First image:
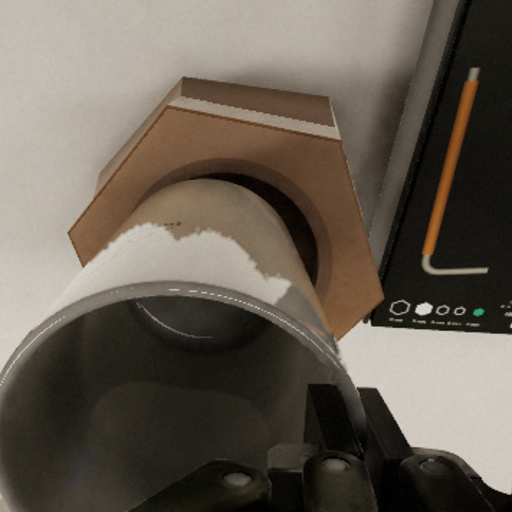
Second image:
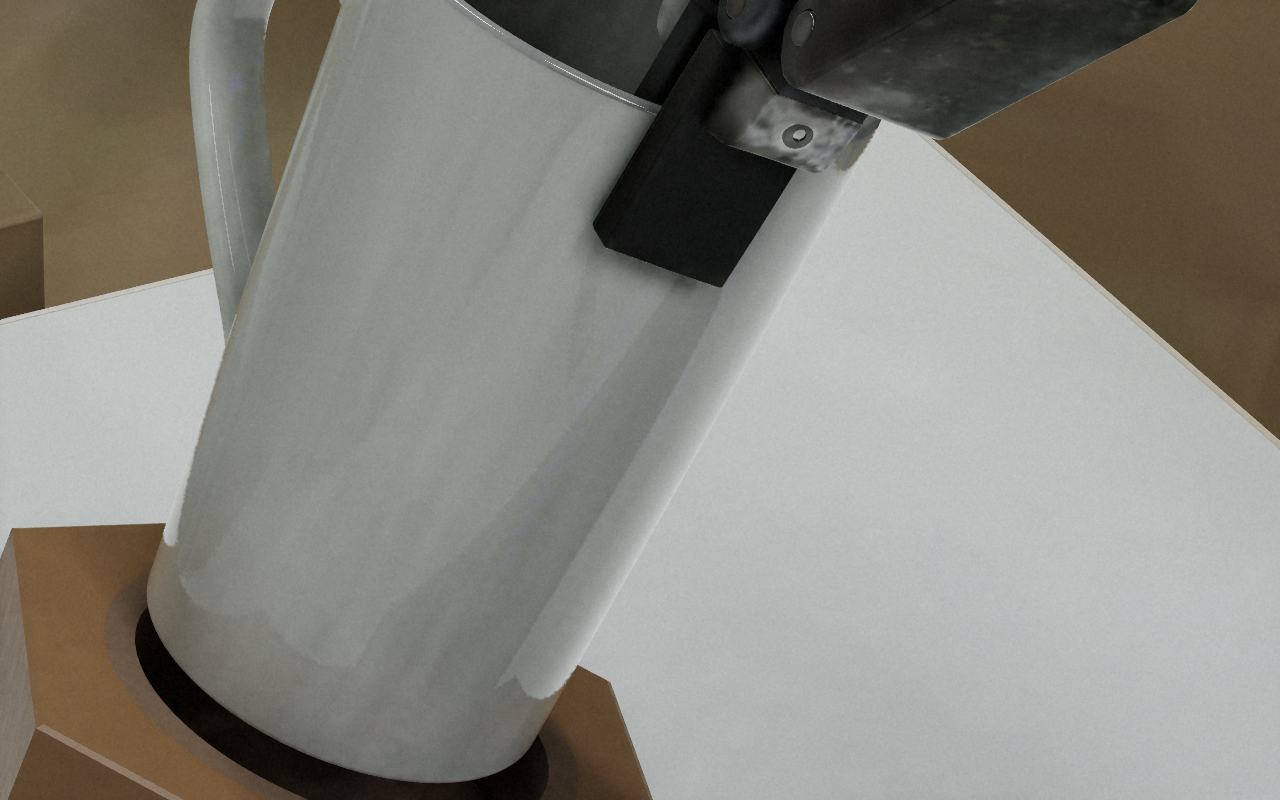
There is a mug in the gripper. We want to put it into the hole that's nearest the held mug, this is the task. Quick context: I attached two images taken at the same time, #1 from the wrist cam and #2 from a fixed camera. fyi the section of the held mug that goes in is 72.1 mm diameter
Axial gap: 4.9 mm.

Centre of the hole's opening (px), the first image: x=224, y=265
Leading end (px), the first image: x=205, y=268
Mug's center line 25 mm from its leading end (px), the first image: x=202, y=292
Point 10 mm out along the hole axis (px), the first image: x=222, y=274
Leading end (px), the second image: x=343, y=653
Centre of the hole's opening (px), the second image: x=344, y=700
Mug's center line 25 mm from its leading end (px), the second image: x=397, y=532
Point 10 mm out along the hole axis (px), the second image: x=365, y=650
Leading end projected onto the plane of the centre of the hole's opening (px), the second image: x=333, y=677
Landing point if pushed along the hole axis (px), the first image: x=207, y=264
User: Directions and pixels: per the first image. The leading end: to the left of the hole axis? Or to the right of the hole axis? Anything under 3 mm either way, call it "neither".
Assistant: Left
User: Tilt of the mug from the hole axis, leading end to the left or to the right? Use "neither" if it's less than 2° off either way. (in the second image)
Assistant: neither
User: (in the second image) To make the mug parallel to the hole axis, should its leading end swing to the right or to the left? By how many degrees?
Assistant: 1° right
